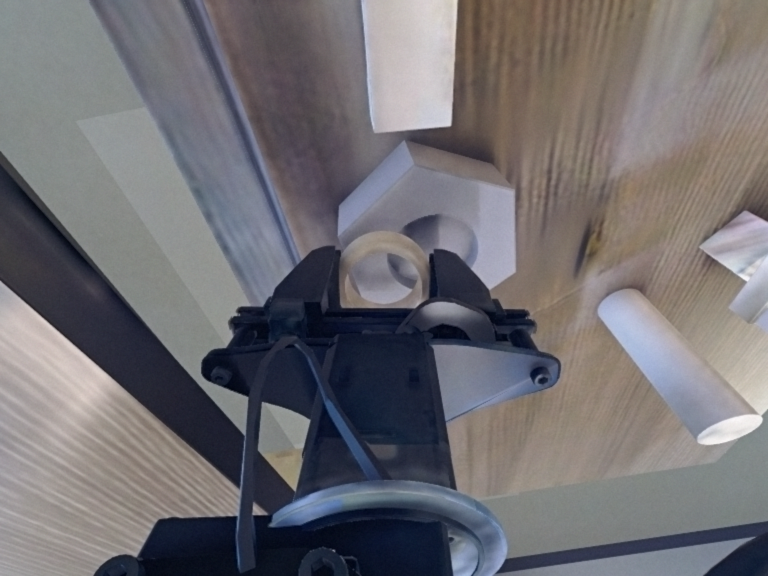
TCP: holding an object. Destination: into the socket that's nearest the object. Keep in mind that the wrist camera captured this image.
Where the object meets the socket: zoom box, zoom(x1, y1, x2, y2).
zoom(170, 40, 540, 410)
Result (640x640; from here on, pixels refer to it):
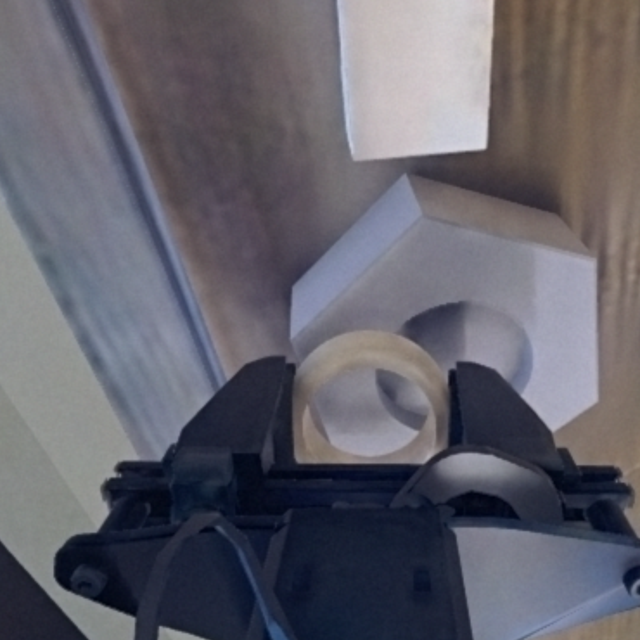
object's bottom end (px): (369, 402)
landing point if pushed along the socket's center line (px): (366, 384)
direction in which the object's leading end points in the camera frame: [0.00, -0.47, 0.88]
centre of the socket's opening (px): (454, 373)
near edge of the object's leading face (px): (349, 330)
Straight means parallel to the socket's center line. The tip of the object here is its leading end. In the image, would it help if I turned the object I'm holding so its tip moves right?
No
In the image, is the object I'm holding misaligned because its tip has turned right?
Yes
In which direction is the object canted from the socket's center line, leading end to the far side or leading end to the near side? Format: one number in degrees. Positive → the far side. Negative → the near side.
+12
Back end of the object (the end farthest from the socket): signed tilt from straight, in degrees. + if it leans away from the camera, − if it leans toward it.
-12°
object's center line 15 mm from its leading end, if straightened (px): (373, 439)
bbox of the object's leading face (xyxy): [291, 328, 446, 468]
